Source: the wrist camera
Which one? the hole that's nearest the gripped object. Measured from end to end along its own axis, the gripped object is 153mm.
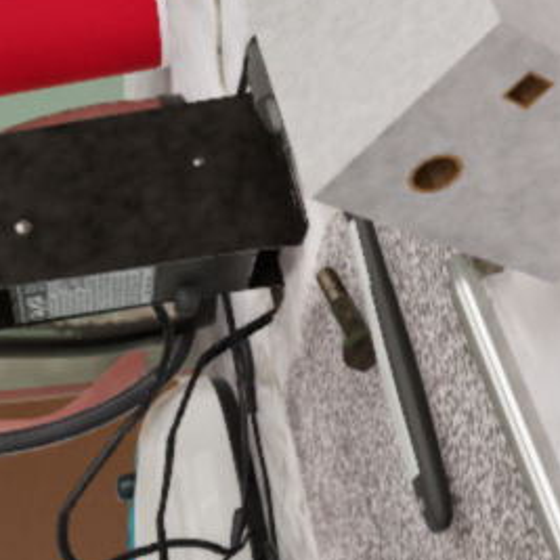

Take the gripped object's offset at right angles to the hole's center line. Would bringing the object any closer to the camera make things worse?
Yes
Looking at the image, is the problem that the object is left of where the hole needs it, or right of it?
It's left of it.
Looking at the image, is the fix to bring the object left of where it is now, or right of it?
The fix is to bring it right.
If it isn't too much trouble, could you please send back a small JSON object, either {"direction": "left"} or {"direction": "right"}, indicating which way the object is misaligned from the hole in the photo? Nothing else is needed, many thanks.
{"direction": "left"}
